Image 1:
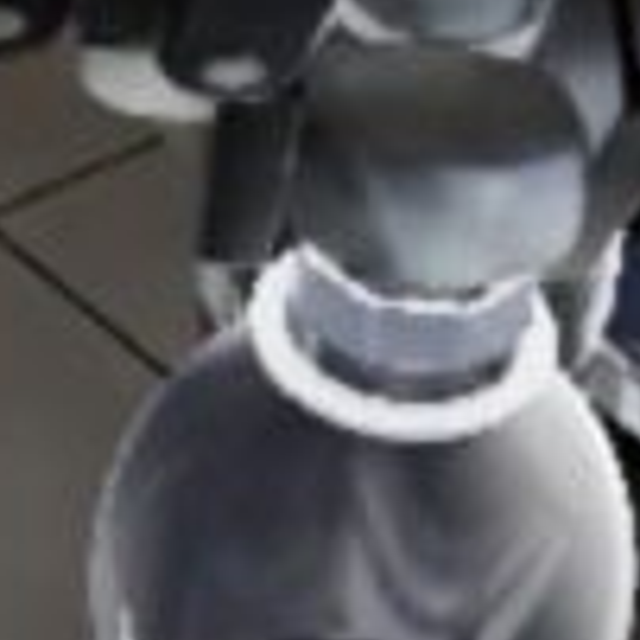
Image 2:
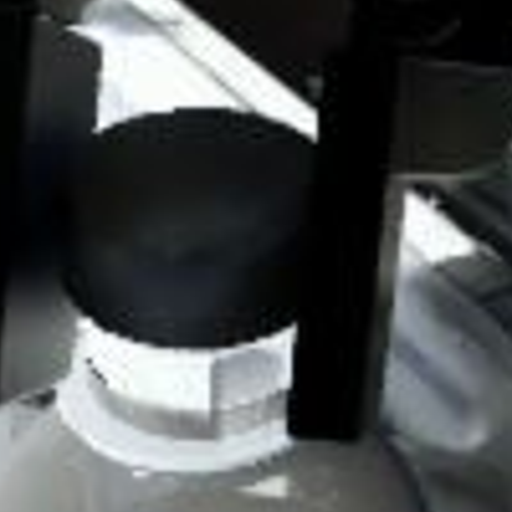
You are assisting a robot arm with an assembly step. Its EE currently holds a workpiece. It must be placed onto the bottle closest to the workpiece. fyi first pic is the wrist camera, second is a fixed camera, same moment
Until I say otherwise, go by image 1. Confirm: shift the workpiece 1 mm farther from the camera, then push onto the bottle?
No. Swing the workpiece's top 8° closer to the camera, pivoting on its bottom. Then make that move, and push it straight on.
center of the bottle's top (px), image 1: (418, 235)
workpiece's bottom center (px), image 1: (423, 205)
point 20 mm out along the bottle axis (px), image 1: (444, 57)
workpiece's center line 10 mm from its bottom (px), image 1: (436, 110)
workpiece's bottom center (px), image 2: (204, 260)
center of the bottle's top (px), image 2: (203, 294)
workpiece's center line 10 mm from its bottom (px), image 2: (198, 186)
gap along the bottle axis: 4 mm
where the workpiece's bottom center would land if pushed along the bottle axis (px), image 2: (205, 291)
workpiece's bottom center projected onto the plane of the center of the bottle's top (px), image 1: (418, 239)
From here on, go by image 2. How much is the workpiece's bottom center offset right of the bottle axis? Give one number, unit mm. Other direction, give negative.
0
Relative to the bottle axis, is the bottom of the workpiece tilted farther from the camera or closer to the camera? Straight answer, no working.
farther
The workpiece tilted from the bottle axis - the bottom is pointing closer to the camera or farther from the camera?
farther
